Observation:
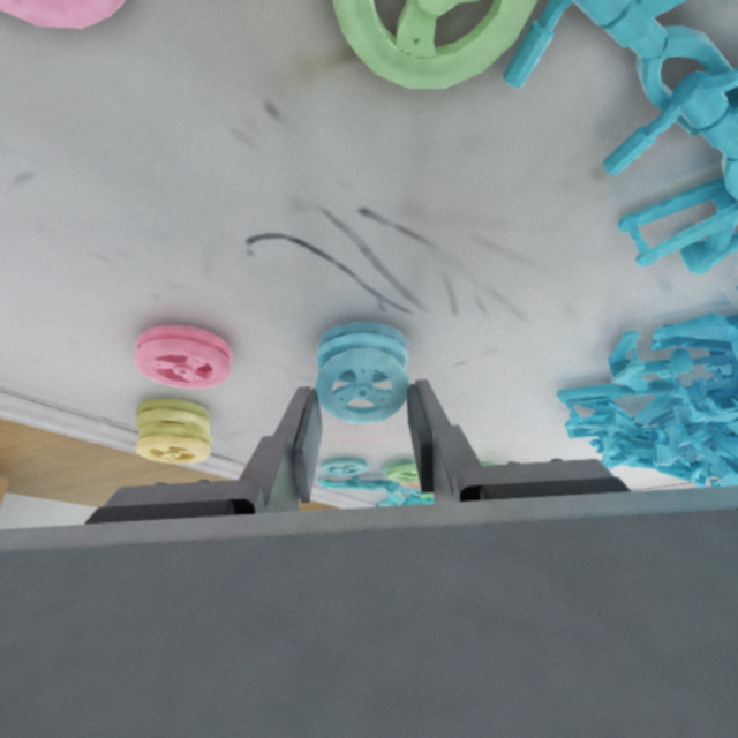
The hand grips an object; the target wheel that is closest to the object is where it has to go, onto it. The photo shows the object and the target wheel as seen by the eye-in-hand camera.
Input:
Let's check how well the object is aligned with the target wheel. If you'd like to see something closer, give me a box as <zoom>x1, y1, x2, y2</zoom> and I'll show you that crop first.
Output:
<zoom>290, 280, 440, 430</zoom>
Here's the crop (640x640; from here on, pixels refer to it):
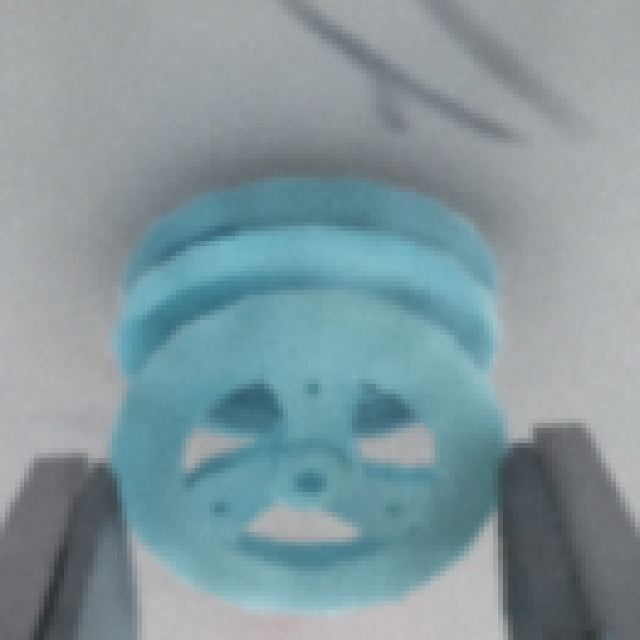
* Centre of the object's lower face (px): [309, 440]
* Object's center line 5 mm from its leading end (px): [310, 482]
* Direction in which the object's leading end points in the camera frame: [-0.03, -0.62, 0.79]
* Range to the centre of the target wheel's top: 15.9 cm
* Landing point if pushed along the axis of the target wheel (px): [308, 374]
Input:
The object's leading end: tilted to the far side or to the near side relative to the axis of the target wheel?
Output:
Far side
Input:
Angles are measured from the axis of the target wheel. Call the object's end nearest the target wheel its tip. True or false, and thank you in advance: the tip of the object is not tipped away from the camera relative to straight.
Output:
False
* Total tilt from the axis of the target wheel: 25°
